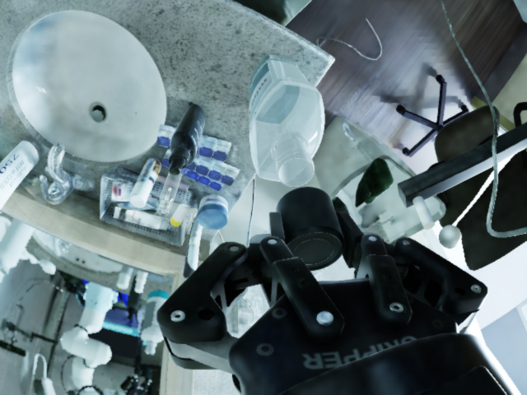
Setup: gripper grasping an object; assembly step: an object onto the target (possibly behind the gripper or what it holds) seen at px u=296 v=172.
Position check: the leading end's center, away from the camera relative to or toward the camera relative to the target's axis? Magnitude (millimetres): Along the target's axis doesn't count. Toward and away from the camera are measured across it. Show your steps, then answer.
Leading end at (304, 209), target at (296, 172)
Gap along the axis ≈ 57.6 mm
Pushed straight on, it lands at (293, 163)
Its miss has a component of 9.6 px toward the camera
Scale that way ≈ 0.87 px/mm
Offset = 9.6 / 0.87 = 11.0 mm
Final answer: Toward, 11.0 mm
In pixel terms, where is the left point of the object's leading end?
(276, 215)
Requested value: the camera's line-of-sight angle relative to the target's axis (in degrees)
38°
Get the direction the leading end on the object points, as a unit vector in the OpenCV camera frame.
[-0.01, -0.61, 0.79]
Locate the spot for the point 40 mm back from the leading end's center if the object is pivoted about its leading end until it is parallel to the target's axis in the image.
(314, 255)
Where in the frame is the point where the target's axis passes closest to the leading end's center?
(307, 219)
